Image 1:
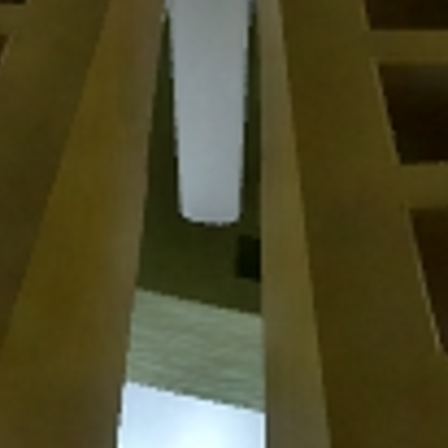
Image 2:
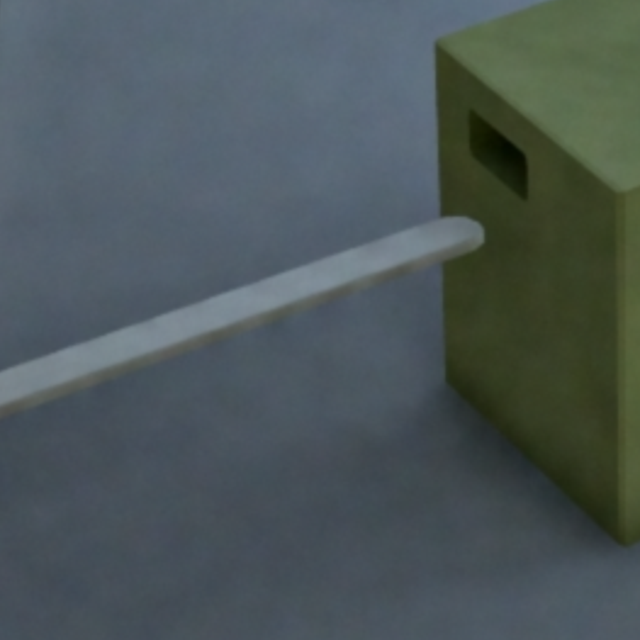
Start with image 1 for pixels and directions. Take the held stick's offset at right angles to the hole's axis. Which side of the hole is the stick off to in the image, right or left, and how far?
Left, 7.3 mm

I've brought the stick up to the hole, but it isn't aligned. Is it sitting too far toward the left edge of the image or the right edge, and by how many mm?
The left edge, 7.3 mm

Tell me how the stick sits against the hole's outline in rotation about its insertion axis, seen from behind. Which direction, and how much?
Counterclockwise, 9 degrees

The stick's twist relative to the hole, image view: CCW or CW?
CCW

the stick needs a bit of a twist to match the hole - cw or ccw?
cw

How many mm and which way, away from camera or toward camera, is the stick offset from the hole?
2.9 mm away from the camera.

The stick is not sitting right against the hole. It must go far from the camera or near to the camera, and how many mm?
Near to the camera, by 2.9 mm.
